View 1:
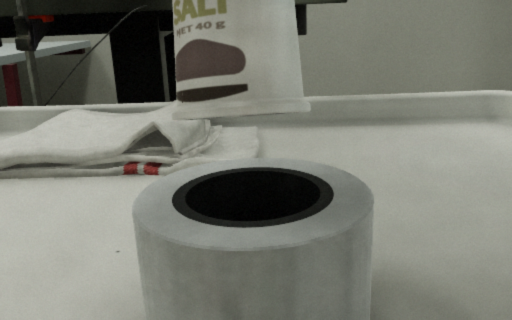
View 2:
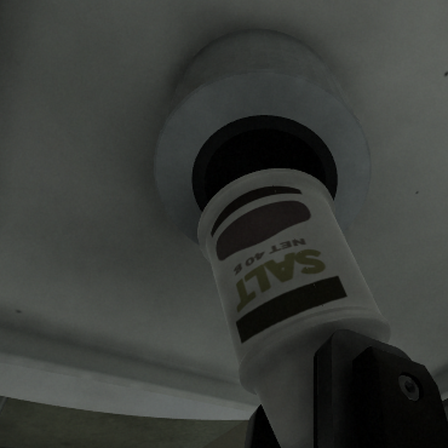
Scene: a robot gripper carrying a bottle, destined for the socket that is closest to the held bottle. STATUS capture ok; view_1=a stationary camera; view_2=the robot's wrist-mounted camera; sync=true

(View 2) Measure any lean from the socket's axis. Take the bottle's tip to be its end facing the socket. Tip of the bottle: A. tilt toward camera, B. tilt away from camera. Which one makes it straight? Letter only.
B
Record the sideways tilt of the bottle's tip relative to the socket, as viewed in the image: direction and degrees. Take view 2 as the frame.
Left, 11.6°
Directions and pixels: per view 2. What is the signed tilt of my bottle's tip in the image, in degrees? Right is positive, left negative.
-11.6°
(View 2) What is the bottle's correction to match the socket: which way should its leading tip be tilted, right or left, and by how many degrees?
Right, 11.6 degrees
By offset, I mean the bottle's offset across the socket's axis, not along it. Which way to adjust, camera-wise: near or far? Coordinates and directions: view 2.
Far.
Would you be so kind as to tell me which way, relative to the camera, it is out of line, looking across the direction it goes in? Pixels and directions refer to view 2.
Toward the camera
